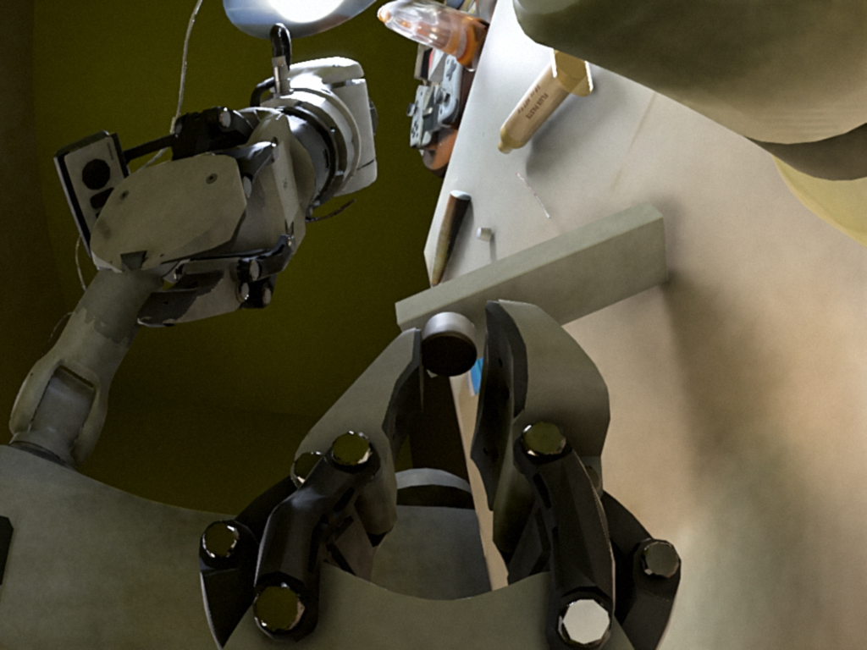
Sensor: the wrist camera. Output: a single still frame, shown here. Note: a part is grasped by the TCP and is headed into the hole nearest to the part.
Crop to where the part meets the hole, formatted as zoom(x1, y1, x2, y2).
zoom(370, 250, 520, 400)
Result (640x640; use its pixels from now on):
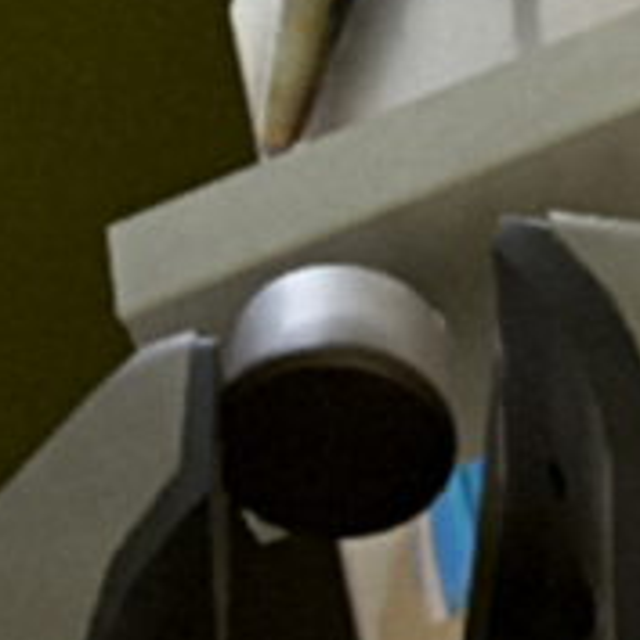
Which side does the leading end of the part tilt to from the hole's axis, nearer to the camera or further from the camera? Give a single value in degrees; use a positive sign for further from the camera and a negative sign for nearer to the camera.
4
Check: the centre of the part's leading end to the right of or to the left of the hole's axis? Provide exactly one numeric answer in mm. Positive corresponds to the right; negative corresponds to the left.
-0.5
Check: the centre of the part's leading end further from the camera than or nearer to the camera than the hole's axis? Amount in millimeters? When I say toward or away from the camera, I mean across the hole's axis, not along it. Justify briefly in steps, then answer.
Leading end at (339, 351), hole at (350, 366)
Gap along the axis ≈ 8.4 mm
Pushed straight in, it lands at (320, 277)
Its miss has a component of 93.6 px nearer to the camera
Scale that way ≈ 10.17 px/mm
Offset = 93.6 / 10.17 = 9.2 mm
So: 9.2 mm nearer
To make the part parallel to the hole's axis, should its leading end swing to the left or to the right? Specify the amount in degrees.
11° left
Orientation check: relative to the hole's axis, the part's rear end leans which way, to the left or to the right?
left
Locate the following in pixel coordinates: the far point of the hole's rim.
(368, 439)
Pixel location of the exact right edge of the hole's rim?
(452, 340)
